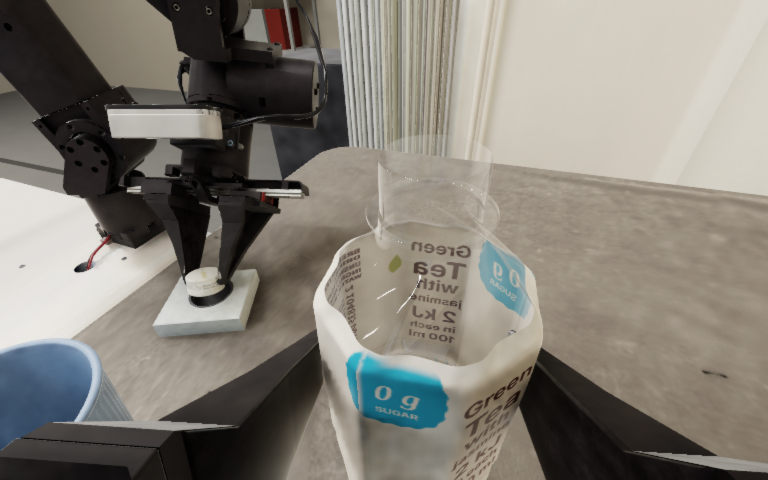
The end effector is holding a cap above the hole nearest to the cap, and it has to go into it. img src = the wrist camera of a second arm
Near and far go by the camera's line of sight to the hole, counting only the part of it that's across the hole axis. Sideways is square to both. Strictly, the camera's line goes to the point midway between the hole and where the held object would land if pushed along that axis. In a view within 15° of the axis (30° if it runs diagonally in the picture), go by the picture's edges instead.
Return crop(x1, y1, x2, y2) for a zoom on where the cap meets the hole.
crop(180, 220, 280, 320)
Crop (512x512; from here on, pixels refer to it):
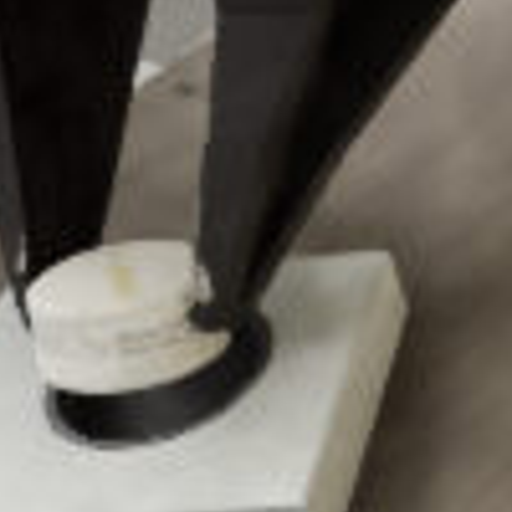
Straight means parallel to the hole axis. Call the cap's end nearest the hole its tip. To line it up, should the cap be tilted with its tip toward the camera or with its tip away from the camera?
Tilt it 11.5° with its tip away from the camera.
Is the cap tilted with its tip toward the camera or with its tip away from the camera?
It's tilted 11.5° with its tip toward the camera.
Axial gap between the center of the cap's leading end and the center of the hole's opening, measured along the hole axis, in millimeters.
5.1 mm
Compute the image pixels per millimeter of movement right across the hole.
6.3
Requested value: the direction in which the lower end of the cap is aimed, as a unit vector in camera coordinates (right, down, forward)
[-0.02, 0.94, 0.35]
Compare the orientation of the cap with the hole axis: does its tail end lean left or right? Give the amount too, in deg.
right, 11.6°
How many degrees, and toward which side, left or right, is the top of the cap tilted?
11.6 degrees, right
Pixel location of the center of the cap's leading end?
(137, 351)
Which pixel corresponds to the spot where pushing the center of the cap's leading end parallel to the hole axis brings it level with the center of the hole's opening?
(146, 371)
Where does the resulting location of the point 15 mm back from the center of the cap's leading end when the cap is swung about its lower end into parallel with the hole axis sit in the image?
(108, 288)
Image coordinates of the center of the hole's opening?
(160, 369)
